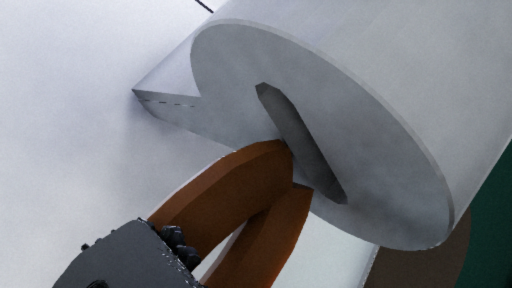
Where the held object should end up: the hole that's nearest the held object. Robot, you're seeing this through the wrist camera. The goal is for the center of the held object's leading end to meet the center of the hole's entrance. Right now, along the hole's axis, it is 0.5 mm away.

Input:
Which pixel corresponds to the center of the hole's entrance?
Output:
(304, 149)

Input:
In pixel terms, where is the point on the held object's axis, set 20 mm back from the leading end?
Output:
(237, 228)

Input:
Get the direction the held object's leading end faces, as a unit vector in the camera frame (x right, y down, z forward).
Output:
[0.64, -0.68, 0.36]

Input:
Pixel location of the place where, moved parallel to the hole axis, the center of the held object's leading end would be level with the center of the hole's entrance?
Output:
(295, 161)

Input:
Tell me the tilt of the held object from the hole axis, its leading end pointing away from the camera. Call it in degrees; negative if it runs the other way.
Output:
1

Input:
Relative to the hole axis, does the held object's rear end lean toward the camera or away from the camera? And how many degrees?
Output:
1 degree toward

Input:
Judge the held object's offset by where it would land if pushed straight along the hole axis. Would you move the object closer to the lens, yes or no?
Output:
Yes

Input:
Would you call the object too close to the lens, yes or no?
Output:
No
